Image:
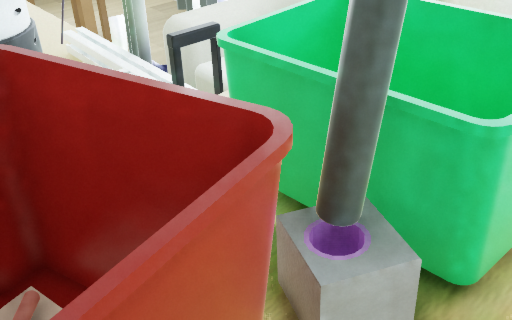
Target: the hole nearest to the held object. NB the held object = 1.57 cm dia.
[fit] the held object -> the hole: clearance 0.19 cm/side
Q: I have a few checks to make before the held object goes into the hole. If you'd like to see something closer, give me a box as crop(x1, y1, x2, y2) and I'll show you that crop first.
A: crop(190, 30, 450, 290)
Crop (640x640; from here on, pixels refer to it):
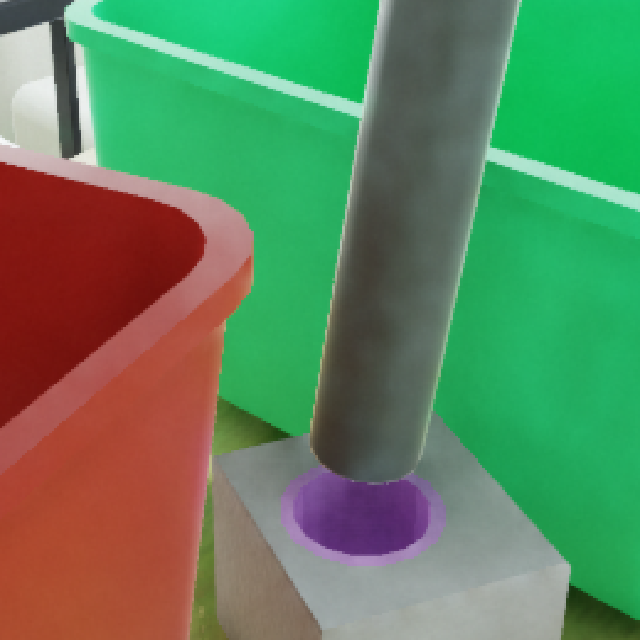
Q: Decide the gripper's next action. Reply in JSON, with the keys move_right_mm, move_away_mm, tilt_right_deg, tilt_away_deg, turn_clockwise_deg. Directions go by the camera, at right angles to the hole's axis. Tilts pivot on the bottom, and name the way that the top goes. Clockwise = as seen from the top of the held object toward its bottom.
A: {"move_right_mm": 0.1, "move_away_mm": -2.6, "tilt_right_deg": -7, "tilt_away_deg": -1, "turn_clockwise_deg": 0}
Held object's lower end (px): (363,454)
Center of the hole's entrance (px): (361,510)
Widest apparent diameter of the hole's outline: 140 px
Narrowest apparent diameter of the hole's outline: 87 px
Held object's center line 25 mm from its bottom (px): (392,303)
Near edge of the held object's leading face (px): (362,489)
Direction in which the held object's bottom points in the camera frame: [-0.08, 0.85, 0.52]
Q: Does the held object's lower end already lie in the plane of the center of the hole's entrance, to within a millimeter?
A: No
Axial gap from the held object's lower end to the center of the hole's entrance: 8 mm
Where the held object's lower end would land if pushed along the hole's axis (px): (361,498)
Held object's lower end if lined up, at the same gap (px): (363,466)
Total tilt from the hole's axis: 7°
